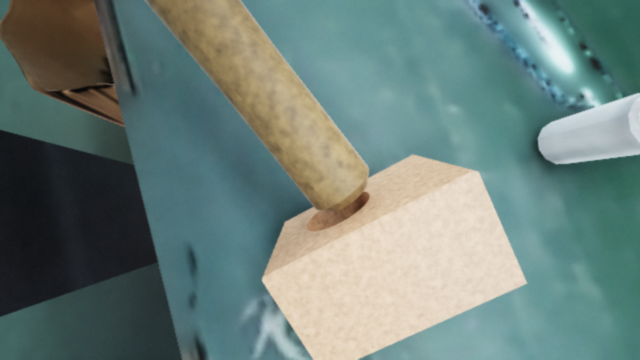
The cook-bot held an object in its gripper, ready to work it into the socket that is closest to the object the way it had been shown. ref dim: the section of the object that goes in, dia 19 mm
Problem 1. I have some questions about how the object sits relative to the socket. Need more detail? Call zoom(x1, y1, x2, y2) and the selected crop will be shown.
zoom(170, 0, 510, 340)
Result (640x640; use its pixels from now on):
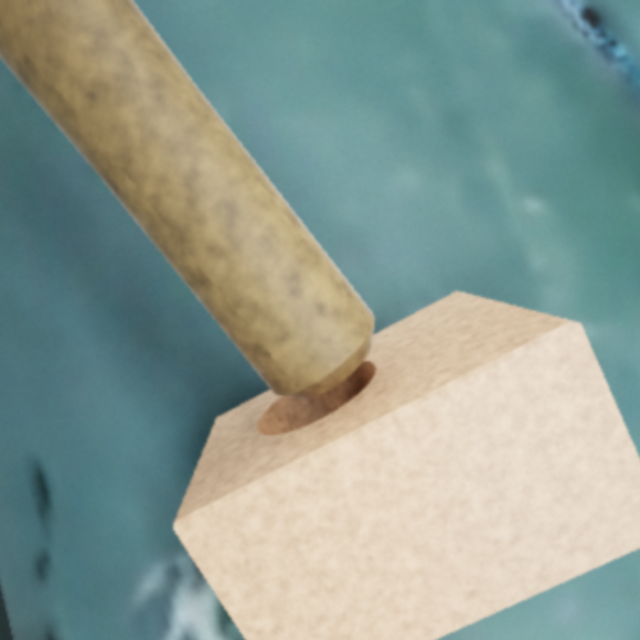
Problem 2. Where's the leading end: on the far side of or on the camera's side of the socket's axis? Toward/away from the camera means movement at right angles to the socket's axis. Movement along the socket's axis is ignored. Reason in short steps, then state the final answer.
Leading end at x=333, y=366, socket at x=315, y=395
Gap along the axis ≈ 4.0 mm
Pushed straight in, it lands at x=345, y=388
Its miss has a component of 8.4 px towards the camera
Scale that way ≈ 1.96 px/mm
Offset = 8.4 / 1.96 = 4.3 mm
Answer: camera's side
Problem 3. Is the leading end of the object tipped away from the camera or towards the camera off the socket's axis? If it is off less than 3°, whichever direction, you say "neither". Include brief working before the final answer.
If it were straight, the object would be seen about 75° from end-on
It's seen about 70° from end-on
Its rear end leans 75 - 70 = 5° towards the camera, so its leading end points away from the camera
Answer: away
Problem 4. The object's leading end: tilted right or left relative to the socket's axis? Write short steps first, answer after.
Leading end at x=333, y=366
50 mm back along its center line: x=101, y=77
If it were straight, that would be at x=162, y=51
The difference has a component of 64.2 px left
At about 7.61 px/mm, that's 64.2 / 7.61 = 8.4 mm
Its rear end leans asin(8.4 / 50) = 10° that way, so its leading end points right
Answer: right
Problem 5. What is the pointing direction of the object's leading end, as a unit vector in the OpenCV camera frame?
[0.62, 0.75, 0.24]
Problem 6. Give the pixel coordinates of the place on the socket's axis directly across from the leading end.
x=303, y=374
